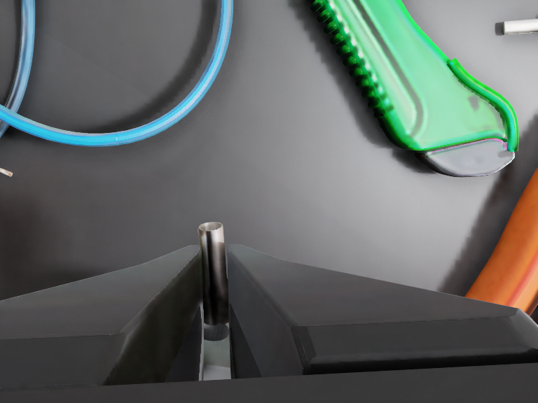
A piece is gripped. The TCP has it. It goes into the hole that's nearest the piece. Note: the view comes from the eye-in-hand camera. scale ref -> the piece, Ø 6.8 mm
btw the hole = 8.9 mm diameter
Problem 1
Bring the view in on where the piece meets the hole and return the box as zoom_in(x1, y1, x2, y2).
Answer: zoom_in(80, 183, 300, 403)
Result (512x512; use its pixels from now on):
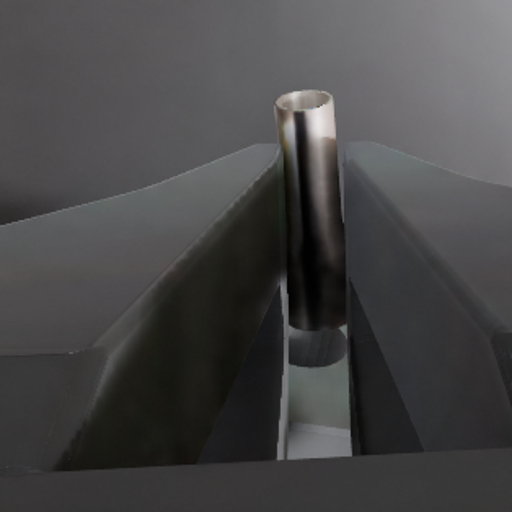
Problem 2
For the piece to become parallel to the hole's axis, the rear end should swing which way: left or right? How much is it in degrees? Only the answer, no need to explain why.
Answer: Right, 15 deg
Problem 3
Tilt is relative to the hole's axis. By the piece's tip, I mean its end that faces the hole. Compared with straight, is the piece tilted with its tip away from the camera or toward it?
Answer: It's tilted with its tip toward the camera.
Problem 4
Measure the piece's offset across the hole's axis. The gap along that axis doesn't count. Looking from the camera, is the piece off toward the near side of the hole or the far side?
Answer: Near side
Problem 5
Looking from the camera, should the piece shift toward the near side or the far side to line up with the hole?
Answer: Far side
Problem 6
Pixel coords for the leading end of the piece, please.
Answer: (321, 311)
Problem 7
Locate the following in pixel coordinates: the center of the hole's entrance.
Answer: (303, 339)
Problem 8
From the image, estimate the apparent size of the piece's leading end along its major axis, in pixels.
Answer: 75 px
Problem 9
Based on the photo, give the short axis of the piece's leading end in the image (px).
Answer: 38 px
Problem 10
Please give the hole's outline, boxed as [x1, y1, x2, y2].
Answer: [258, 312, 347, 367]
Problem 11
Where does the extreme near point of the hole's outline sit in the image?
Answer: (297, 366)
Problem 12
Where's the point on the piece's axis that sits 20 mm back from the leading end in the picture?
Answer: (304, 107)
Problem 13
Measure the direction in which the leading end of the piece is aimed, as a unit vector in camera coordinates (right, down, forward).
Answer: [0.04, 0.95, 0.32]
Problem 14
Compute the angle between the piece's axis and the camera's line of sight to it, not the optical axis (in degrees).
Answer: 60 deg
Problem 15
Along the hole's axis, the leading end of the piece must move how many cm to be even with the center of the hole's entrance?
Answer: 0.77 cm
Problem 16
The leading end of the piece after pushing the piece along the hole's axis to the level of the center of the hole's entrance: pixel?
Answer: (305, 380)
